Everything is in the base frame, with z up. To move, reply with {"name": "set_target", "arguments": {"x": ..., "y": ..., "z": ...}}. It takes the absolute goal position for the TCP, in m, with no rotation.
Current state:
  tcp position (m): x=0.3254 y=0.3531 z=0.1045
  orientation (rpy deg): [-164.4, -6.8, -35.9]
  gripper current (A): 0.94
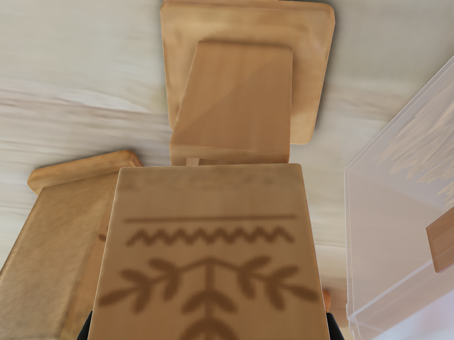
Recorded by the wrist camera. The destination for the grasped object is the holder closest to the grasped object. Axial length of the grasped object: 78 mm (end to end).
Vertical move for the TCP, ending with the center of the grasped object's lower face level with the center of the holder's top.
{"name": "set_target", "arguments": {"x": 0.3254, "y": 0.3531, "z": 0.0931}}
